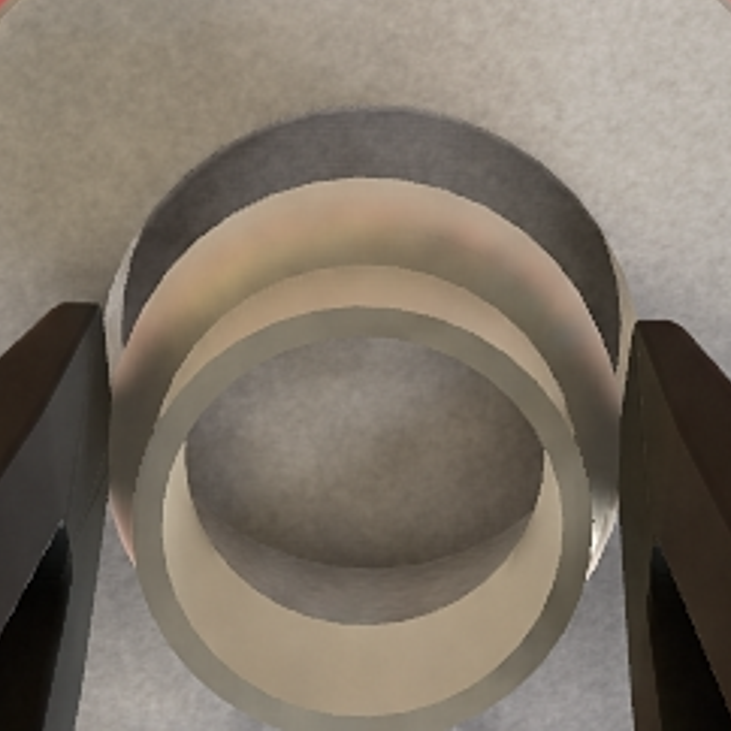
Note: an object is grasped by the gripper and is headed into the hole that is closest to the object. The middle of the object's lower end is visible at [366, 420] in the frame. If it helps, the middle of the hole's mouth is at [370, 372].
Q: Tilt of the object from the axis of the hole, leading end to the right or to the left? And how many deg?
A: 0°
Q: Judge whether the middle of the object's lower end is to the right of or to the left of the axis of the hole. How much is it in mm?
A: left, 0.2 mm
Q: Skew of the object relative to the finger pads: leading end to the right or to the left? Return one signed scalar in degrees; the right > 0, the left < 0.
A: -1
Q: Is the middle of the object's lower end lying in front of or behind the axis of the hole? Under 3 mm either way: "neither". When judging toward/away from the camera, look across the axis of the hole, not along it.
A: neither
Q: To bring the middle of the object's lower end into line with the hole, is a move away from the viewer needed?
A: no
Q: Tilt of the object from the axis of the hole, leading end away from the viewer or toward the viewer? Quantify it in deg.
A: toward, 1°
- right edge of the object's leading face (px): [614, 427]
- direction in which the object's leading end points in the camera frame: [-0.01, -0.13, 0.99]
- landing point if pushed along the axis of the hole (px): [366, 398]
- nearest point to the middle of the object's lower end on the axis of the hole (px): [369, 393]
